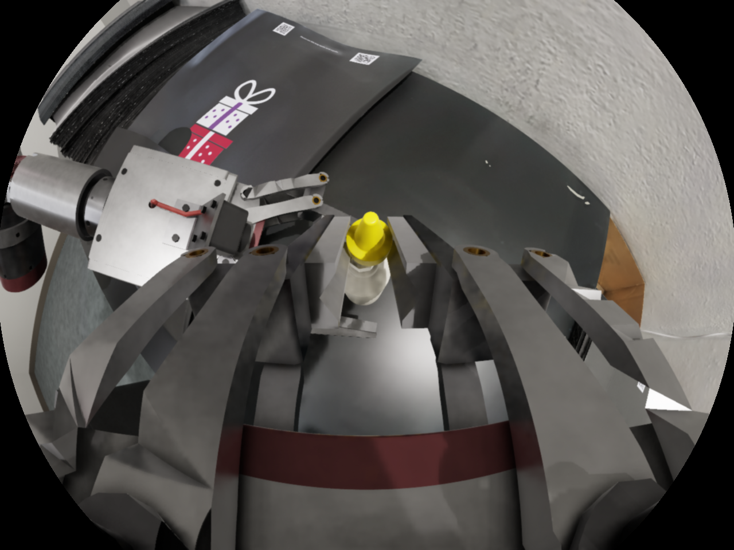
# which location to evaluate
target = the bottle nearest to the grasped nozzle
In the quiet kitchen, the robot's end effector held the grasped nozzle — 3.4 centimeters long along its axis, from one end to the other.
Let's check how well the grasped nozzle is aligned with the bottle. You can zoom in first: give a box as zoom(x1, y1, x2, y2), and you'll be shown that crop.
zoom(310, 190, 410, 290)
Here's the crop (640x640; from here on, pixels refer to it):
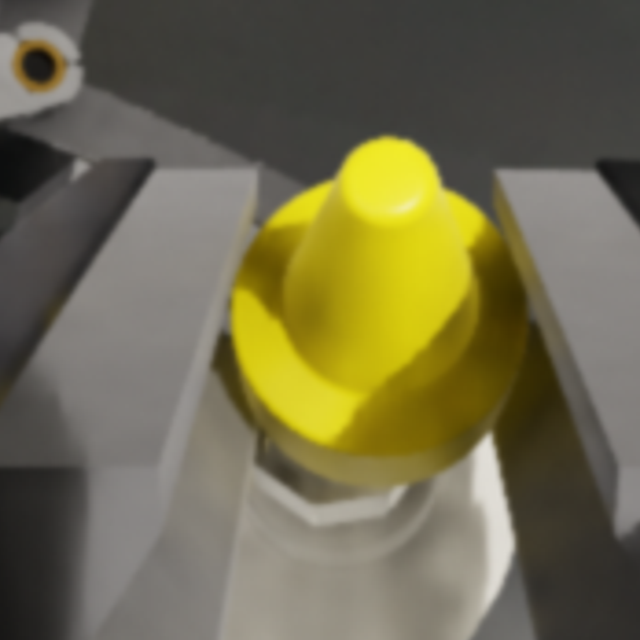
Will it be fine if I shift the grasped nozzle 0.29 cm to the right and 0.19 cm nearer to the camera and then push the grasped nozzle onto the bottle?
No. That move goes the wrong way. Shift the grasped nozzle 0.29 cm to the left and 0.19 cm nearer to the camera. Then push it straight on.
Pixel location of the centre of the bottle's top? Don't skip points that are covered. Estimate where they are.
[336, 409]
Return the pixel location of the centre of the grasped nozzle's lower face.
[376, 356]
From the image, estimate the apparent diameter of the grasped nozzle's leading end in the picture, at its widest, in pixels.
273 px
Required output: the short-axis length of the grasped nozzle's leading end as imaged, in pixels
260 px
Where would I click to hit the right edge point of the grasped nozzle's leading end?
[513, 360]
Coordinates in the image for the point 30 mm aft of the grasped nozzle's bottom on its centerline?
[387, 205]
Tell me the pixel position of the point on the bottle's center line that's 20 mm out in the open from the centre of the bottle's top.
[335, 332]
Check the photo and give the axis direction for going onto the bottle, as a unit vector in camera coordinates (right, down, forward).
[-0.01, 0.17, 0.98]
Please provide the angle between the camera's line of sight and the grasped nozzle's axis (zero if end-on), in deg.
16.3°
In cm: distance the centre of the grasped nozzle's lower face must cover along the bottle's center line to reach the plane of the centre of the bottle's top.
Unclear when looking along the axis: about 0.00 to 1.10 cm. A side view would settle it.
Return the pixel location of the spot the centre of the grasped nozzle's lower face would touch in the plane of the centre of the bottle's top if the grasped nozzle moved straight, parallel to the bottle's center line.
[374, 387]
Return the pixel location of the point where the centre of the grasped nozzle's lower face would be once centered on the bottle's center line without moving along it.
[335, 379]
